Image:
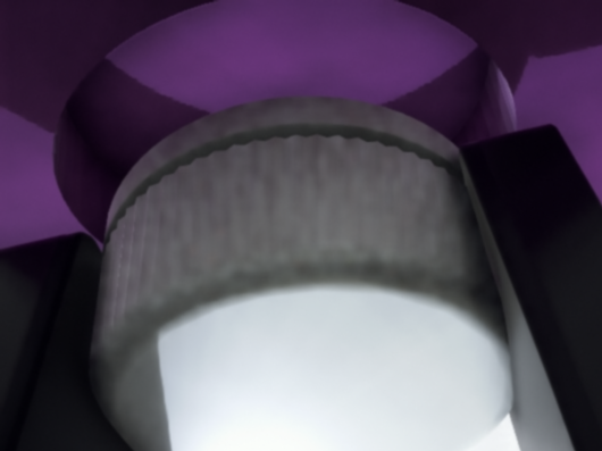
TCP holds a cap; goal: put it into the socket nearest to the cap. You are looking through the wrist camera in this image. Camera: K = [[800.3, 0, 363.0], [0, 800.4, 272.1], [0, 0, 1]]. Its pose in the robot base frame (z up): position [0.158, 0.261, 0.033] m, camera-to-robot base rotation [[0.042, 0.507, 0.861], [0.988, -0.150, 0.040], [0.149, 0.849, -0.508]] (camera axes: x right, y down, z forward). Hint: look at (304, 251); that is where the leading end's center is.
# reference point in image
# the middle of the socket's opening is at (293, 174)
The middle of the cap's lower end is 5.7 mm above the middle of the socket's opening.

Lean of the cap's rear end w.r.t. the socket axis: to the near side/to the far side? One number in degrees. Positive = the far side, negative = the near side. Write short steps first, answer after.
Leading end at (304, 251)
10 mm back along its center line: (311, 353)
If it were straight, that would be at (319, 364)
The difference has a component of 10.3 px to the near side
At about 5.82 px/mm, that's 10.3 / 5.82 = 1.8 mm
Its rear end leans asin(1.8 / 10) = 10° that way, so its leading end points to the far side
Answer: -10
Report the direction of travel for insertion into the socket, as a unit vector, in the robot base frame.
[0.00, 0.00, -1.00]
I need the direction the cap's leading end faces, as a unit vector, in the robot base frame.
[0.18, 0.04, -0.98]
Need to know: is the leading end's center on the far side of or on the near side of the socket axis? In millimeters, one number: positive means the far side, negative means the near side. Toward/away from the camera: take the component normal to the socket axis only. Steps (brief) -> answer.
Leading end at (304, 251), socket at (293, 174)
Gap along the axis ≈ 5.7 mm
Pushed straight in, it lands at (296, 194)
Its miss has a component of 20.7 px to the far side
Scale that way ≈ 7.46 px/mm
Offset = 20.7 / 7.46 = 2.8 mm
Answer: 2.8
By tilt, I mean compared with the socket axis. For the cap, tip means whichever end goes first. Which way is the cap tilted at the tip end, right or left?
Right
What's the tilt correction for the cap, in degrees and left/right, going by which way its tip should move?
3° left
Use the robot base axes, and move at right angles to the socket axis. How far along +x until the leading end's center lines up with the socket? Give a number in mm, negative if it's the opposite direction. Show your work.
Move right ≈ 0.0 mm, along [0.03, 1.00, 0.00]
Move to the far side ≈ -2.8 mm, along [1.00, -0.03, 0.00]
x: 0.0 × 0.03 + -2.8 × 1.0 = -2.8 mm
Answer: -2.8
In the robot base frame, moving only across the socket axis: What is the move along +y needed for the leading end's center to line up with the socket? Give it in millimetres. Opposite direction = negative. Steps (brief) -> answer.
Move right ≈ 0.0 mm, along [0.03, 1.00, 0.00]
Move to the far side ≈ -2.8 mm, along [1.00, -0.03, 0.00]
y: 0.0 × 1.0 + -2.8 × -0.03 = 0.1 mm
Answer: 0.1
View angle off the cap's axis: 47 degrees
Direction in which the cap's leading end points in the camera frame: [-0.10, -0.75, 0.65]
